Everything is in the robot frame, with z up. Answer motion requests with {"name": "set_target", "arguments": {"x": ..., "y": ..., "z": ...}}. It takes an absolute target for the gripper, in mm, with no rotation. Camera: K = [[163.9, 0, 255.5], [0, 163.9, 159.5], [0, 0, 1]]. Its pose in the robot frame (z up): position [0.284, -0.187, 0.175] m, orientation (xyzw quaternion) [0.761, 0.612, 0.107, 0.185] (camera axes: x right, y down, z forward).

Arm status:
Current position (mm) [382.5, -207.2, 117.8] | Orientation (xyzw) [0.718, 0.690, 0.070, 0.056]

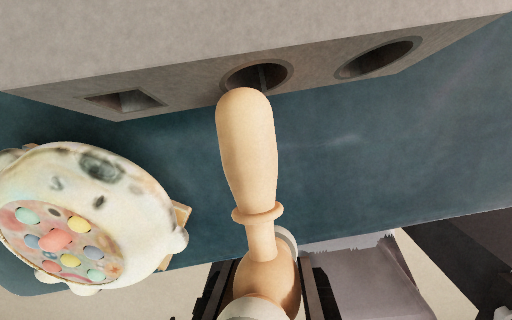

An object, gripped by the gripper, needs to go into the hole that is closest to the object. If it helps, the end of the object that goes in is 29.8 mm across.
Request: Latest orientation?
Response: [0.718, 0.690, 0.070, 0.056]
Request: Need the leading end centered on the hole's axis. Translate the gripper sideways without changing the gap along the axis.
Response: {"name": "set_target", "arguments": {"x": 381.0, "y": -197.9, "z": 121.7}}
